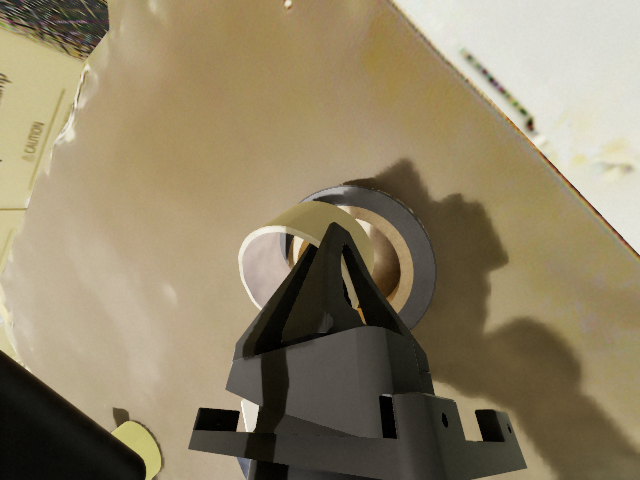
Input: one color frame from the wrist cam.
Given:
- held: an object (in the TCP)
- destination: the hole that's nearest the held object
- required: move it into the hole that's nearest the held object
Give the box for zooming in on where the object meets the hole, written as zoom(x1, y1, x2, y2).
zoom(190, 120, 470, 400)
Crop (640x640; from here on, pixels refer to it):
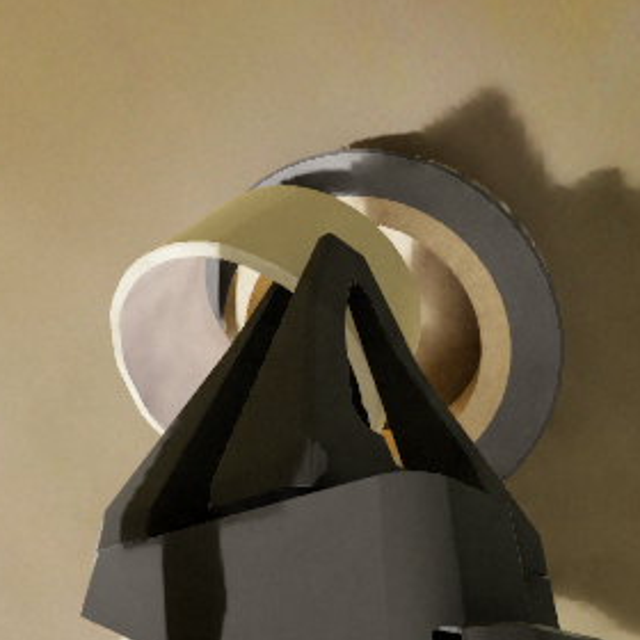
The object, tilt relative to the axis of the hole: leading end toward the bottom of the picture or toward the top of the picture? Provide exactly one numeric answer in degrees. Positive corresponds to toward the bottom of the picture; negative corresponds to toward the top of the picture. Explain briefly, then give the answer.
Leading end at x=300, y=302
10 mm back along its center line: x=287, y=316
If it were straight, that would be at x=289, y=308
The difference has a component of 8.6 px toward the bottom of the picture
At about 2.96 px/mm, that's 8.6 / 2.96 = 2.9 mm
Its rear end leans asin(2.9 / 10) = 17° that way, so its leading end points toward the top of the picture
=> -17
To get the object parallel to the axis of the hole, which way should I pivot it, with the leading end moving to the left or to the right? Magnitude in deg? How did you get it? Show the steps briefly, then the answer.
Leading end at x=300, y=302
10 mm back along its center line: x=287, y=316
If it were straight, that would be at x=289, y=308
The difference has a component of 2.6 px to the left
At about 2.85 px/mm, that's 2.6 / 2.85 = 0.9 mm
Its rear end leans asin(0.9 / 10) = 5° that way, so its leading end points to the right
=> left, 5°
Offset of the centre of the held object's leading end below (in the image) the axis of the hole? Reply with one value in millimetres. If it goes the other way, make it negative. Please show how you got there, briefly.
Leading end at x=300, y=302, hole at x=354, y=343
Gap along the axis ≈ 14.2 mm
Pushed straight in, it lands at x=313, y=294
Its miss has a component of 45.5 px toward the top of the picture
Scale that way ≈ 2.66 px/mm
Offset = 45.5 / 2.66 = 17.1 mm
=> -17.1
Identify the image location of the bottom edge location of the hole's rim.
x=352, y=456
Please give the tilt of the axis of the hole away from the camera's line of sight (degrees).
22°
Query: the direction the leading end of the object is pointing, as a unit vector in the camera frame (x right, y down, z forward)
[0.41, -0.43, 0.80]
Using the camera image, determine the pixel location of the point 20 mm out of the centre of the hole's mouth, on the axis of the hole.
x=339, y=360
